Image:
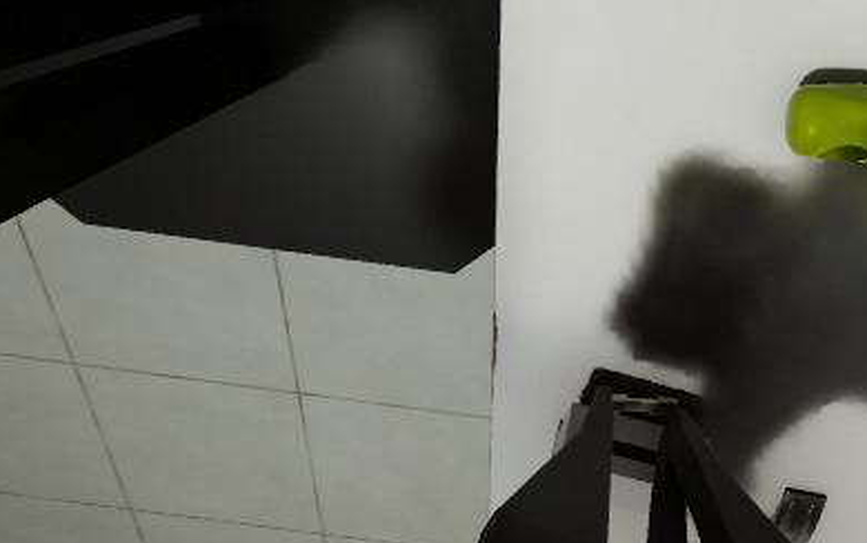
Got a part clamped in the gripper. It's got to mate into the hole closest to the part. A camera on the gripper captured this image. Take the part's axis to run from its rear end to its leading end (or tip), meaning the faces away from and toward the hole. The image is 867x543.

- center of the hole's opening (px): (628, 451)
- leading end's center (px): (633, 411)
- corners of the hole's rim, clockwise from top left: (597, 436), (661, 453), (660, 466), (594, 448)
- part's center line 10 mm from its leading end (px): (643, 400)
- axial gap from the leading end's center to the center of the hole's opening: 0.0208 m
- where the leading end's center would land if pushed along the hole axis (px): (615, 437)
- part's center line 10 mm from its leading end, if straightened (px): (643, 396)
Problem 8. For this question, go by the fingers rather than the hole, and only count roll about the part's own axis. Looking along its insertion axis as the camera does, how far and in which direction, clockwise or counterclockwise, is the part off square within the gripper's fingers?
It's 13° counterclockwise off square in the fingers.
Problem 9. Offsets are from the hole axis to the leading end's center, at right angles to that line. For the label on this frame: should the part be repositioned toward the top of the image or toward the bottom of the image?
Bottom
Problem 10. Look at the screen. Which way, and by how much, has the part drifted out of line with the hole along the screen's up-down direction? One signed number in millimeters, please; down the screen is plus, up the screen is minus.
-3.8 mm
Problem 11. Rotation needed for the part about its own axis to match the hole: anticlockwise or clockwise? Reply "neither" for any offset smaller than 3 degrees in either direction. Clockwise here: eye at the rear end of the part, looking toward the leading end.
clockwise
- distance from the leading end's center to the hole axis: 0.0056 m
